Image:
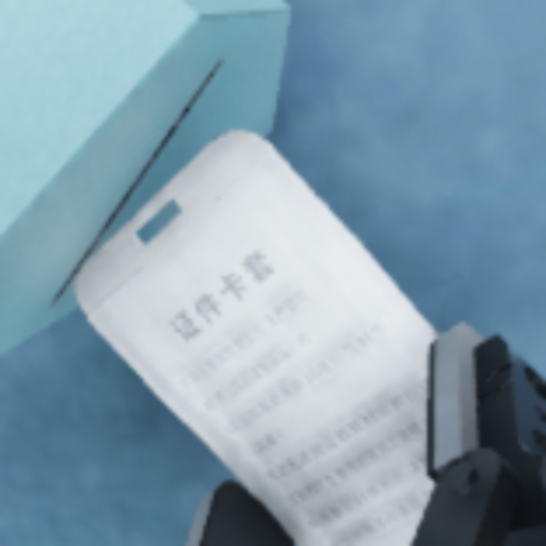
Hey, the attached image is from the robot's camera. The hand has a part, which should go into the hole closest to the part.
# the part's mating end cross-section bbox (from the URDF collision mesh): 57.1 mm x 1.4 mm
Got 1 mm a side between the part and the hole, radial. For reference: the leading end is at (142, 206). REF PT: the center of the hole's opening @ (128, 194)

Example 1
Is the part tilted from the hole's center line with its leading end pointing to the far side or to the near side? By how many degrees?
near side, 8°
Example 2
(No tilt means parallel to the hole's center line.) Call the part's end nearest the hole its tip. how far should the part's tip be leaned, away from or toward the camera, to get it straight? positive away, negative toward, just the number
+8°
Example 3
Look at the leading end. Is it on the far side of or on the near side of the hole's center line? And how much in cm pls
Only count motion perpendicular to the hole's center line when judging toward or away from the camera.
Unclear from this view: somewhere between 0.40 cm to the near side and 1.00 cm to the far side. A closer look or another angle would help.
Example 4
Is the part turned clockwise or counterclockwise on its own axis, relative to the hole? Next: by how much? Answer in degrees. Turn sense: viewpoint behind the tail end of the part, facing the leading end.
counterclockwise, 4°
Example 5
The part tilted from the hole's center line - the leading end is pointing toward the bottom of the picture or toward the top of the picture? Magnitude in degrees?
up, 6°
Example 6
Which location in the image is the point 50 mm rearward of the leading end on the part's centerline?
(312, 392)
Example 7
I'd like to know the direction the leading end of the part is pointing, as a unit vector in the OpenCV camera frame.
[-0.67, -0.74, -0.06]
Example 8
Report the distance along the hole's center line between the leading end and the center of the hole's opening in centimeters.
0.38 cm
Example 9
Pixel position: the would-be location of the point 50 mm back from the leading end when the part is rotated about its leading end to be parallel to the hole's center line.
(336, 376)
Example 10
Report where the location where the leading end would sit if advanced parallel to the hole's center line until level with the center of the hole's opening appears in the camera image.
(128, 193)
